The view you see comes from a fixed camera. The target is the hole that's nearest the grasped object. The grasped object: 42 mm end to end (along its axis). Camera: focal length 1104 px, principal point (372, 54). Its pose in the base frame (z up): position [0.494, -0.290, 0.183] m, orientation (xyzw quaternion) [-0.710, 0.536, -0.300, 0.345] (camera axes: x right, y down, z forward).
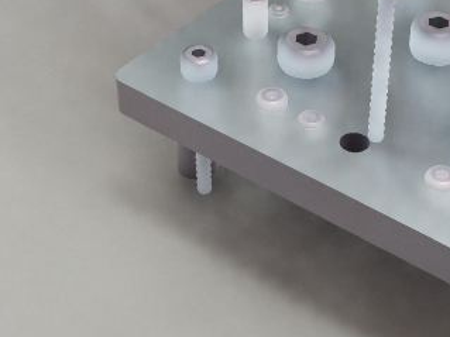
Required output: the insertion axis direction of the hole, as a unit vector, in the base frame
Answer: [0.00, 0.00, -1.00]
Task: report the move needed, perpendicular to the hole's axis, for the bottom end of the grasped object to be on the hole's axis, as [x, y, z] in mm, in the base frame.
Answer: [-0.7, 4.1, 0.0]
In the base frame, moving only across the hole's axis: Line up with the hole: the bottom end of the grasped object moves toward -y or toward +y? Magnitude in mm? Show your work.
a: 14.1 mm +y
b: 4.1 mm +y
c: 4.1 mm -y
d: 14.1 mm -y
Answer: Move to the right ≈ -4.1 mm, along [0.21, -0.98, 0.00]
Move further from the camera ≈ 0.2 mm, along [0.98, 0.21, 0.00]
y: -4.1 × -0.98 + 0.2 × 0.21 = 4.1 mm
=> b
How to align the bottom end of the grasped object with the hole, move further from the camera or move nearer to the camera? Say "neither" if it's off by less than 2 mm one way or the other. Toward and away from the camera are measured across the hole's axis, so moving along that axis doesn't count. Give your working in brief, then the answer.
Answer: Leading end at (375, 138), hole at (354, 142)
Gap along the axis ≈ 1.6 mm
Pushed straight in, it lands at (375, 144)
Its miss has a component of 0.6 px nearer to the camera
Scale that way ≈ 3.21 px/mm
Offset = 0.6 / 3.21 = 0.2 mm
=> neither
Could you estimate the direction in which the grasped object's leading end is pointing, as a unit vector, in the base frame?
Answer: [-0.02, 0.00, -1.00]
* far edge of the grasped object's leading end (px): (375, 133)
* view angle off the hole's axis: 50 deg
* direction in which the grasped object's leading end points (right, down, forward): [-0.06, 0.82, 0.57]
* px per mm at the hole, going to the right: 5.0
